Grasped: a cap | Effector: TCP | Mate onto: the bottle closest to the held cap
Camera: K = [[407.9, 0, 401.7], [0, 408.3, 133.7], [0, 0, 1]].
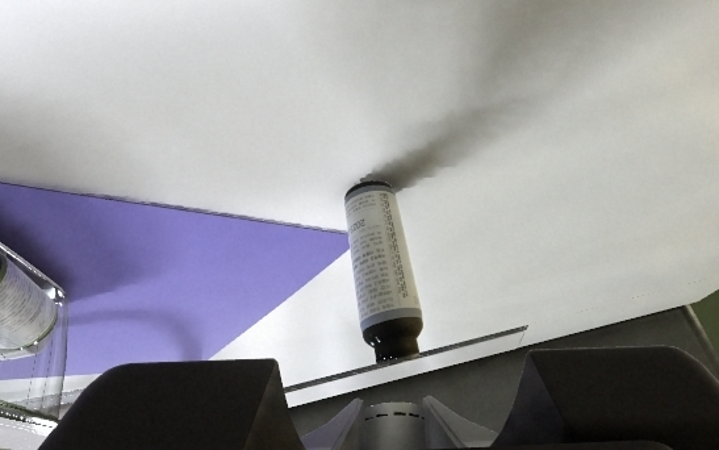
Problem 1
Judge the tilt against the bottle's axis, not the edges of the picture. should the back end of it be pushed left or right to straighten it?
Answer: right
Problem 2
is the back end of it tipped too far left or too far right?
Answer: left
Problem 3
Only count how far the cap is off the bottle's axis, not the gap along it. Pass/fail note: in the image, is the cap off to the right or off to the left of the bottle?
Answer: Off to the left
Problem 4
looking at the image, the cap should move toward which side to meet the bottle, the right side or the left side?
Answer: the right side
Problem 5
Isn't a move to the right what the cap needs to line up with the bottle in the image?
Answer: Yes
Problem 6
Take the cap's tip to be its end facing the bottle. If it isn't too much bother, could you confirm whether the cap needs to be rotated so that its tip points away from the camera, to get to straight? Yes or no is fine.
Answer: No
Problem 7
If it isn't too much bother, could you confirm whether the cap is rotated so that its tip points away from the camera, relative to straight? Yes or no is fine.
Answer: Yes
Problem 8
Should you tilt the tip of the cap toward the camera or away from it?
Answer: toward
